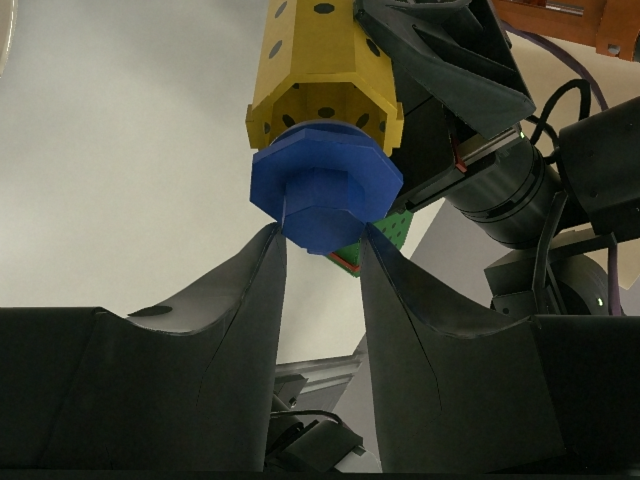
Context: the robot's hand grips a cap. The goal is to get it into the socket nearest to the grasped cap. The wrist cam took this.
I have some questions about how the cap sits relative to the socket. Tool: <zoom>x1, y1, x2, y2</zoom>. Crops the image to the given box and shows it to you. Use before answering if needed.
<zoom>180, 20, 440, 280</zoom>
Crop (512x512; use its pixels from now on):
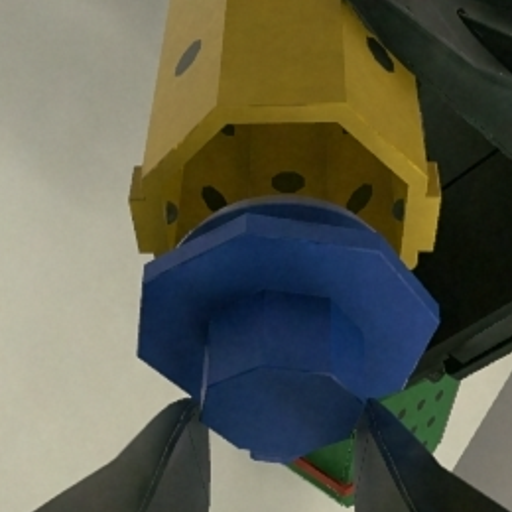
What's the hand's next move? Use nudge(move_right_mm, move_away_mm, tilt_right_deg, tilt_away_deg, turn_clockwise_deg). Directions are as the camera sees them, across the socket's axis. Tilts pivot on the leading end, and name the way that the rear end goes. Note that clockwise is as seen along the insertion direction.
nudge(-0.2, -5.0, 0, -5, 0)
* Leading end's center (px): x=284, y=270
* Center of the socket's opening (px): x=284, y=227
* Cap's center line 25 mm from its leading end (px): x=281, y=393
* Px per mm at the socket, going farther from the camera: 4.6
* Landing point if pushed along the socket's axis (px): x=284, y=249
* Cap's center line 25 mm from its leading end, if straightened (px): x=282, y=385
